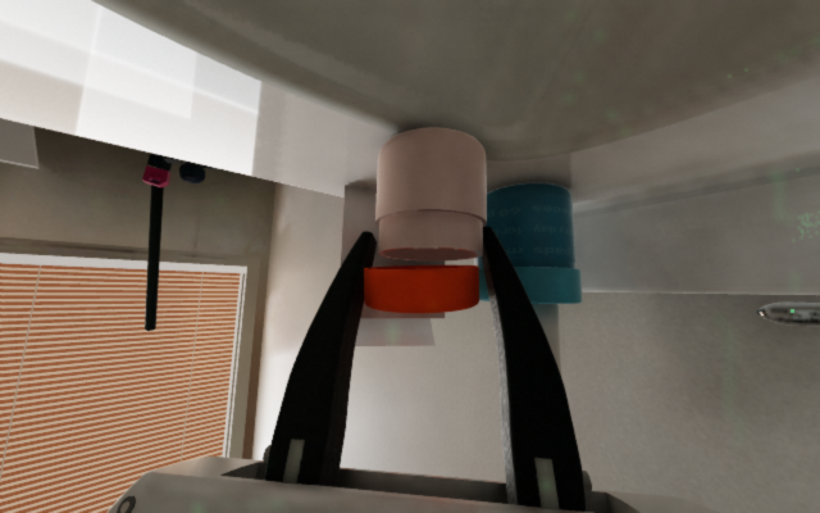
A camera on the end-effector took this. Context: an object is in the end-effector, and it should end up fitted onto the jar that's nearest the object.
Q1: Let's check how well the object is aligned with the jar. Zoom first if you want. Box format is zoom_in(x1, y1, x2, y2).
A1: zoom_in(330, 150, 550, 370)
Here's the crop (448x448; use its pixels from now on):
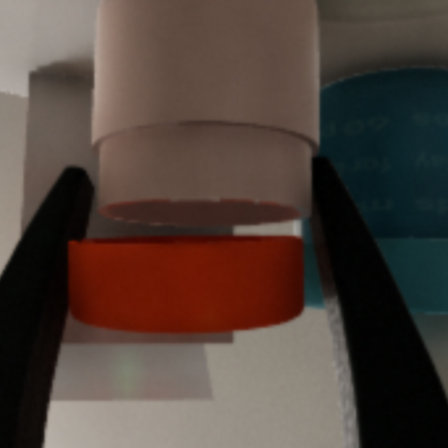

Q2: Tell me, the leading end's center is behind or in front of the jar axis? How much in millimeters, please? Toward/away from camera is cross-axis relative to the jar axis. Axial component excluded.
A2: Unclear from this view: probably between 12.0 mm in front and 8.0 mm behind. I'd look again from closer, or from another side.

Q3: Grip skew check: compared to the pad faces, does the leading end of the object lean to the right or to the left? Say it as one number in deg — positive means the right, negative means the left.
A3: 0

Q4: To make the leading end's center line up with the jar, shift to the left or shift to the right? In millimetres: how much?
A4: 4.4 mm right

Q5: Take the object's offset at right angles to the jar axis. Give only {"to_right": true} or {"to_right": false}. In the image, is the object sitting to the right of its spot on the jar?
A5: {"to_right": false}

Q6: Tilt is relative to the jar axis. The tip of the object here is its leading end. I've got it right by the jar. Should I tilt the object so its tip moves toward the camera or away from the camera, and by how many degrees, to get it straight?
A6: Tip away from the camera, 7°

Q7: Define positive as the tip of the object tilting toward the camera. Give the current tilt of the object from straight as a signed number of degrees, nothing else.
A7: 7

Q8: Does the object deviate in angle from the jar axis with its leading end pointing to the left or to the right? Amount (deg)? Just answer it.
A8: 2° left

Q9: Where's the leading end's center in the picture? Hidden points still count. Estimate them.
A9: (184, 238)

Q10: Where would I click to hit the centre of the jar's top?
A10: (203, 215)

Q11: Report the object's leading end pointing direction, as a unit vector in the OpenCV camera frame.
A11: [-0.02, -1.00, 0.00]

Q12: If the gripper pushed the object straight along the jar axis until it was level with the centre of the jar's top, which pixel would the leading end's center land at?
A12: (184, 214)

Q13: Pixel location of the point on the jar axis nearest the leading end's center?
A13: (202, 238)

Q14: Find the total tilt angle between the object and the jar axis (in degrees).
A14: 7
